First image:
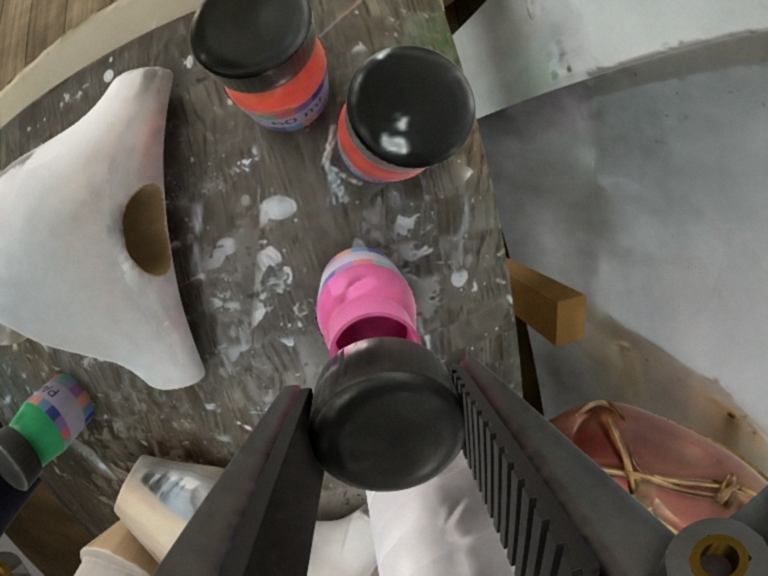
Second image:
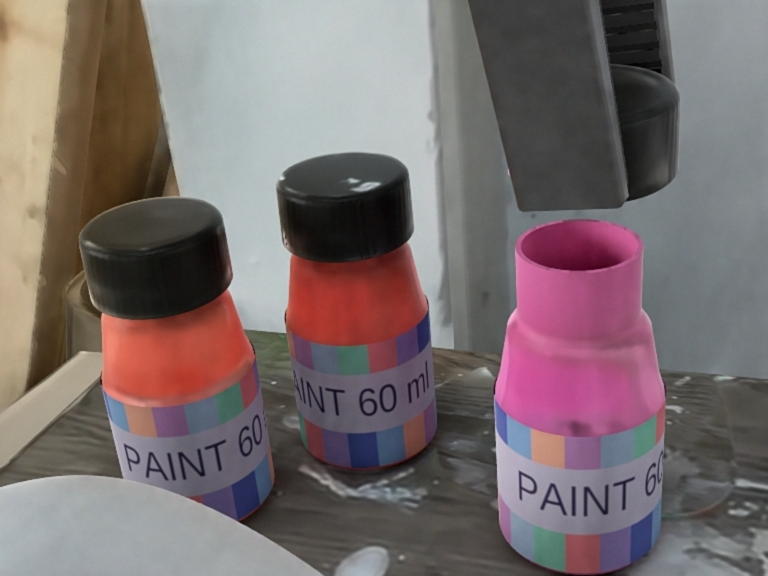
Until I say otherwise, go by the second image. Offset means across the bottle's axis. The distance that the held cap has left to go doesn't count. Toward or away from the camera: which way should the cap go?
Away from the camera
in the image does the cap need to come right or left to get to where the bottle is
left
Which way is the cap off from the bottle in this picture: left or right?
right
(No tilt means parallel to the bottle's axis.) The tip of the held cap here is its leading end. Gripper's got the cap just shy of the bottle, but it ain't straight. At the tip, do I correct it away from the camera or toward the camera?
Toward
